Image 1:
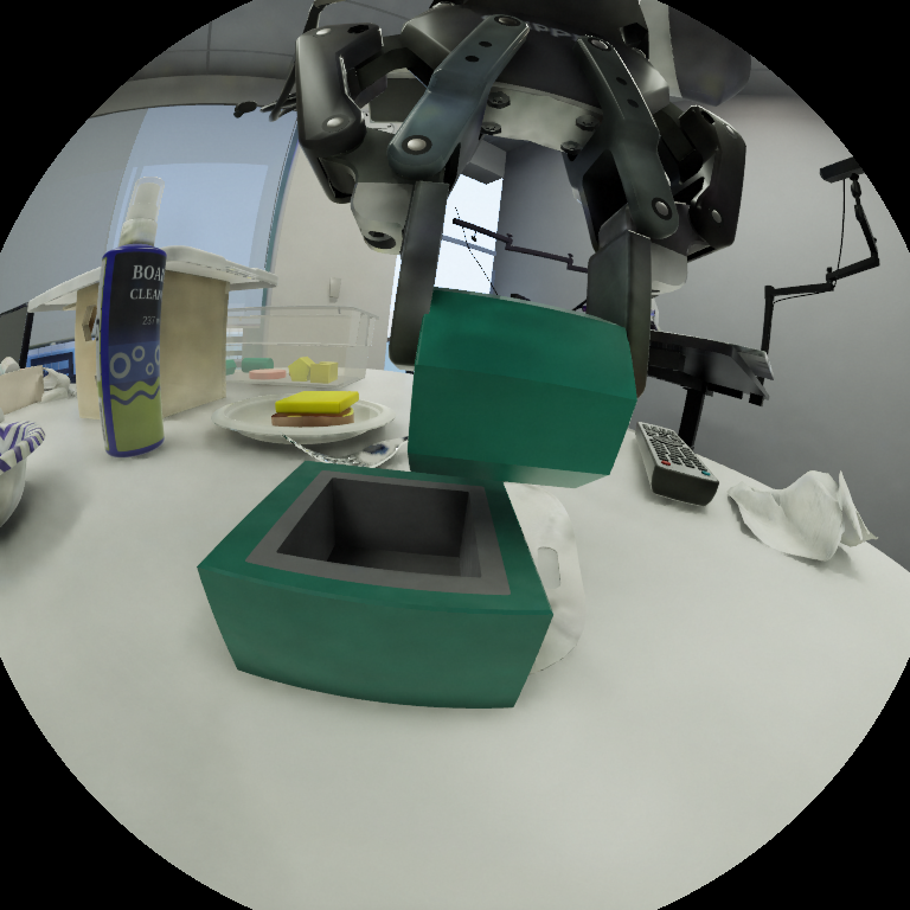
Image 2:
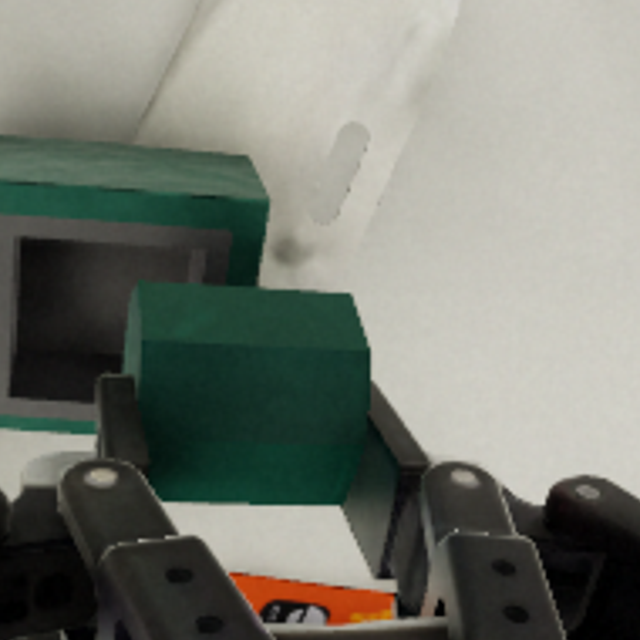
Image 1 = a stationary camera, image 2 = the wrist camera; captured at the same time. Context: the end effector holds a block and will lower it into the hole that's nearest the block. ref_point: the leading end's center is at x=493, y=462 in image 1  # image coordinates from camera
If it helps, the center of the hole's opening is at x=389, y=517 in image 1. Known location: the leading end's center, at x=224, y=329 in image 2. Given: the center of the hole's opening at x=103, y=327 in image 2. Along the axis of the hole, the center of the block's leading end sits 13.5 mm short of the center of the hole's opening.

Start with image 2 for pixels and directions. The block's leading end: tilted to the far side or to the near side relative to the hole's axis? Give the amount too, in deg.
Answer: 12 degrees to the near side

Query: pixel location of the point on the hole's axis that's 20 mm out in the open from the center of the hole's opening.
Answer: x=103, y=373

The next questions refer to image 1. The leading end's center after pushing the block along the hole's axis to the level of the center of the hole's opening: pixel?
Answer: x=485, y=510

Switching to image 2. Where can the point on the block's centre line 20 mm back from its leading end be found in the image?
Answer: x=236, y=397

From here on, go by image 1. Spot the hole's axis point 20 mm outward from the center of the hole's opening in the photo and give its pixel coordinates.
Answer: x=393, y=436

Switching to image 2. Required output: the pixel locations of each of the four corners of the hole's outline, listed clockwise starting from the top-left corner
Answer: x=13, y=236, x=207, y=250, x=184, y=409, x=8, y=397

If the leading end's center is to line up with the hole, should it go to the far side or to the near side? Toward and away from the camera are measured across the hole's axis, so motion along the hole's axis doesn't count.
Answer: far side

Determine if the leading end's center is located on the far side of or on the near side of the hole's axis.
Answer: near side

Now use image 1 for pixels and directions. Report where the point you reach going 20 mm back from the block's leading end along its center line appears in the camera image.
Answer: x=509, y=386

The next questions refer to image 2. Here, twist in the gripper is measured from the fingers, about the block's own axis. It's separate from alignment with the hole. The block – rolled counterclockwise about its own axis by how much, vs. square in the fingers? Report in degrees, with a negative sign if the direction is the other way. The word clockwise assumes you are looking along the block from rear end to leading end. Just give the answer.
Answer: -1

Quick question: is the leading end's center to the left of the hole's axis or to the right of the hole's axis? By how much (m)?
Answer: 0.0253 m right

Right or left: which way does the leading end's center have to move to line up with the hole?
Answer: left

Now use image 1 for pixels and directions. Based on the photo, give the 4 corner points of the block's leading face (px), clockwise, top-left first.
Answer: x=416, y=435, x=558, y=452, x=578, y=492, x=408, y=475

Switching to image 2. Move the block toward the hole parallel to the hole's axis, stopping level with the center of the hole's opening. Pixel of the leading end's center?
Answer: x=217, y=299

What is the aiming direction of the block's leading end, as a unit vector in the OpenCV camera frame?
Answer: [-0.02, -0.64, 0.77]

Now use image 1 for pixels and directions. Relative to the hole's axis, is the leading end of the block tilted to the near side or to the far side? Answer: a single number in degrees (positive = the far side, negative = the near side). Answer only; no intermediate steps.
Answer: +12

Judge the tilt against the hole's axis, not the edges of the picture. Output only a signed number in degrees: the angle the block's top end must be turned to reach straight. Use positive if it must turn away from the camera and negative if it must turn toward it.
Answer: 12
